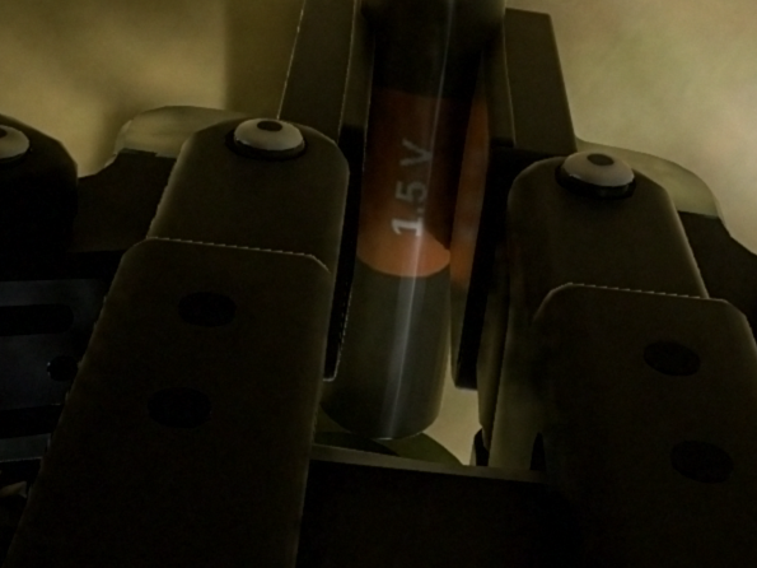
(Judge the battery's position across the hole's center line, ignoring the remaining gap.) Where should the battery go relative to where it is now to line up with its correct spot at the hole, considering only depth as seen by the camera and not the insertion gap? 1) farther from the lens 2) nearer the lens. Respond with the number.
2

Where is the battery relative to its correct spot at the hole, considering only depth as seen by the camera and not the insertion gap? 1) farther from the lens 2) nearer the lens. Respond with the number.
1

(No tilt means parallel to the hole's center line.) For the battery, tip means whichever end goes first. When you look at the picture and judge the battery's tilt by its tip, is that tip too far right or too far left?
The tip is too far right.

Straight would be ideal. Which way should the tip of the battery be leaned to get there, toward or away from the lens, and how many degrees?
Toward the lens, 8°

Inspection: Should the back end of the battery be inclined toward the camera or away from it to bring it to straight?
The back end should be inclined 8° away from the camera.
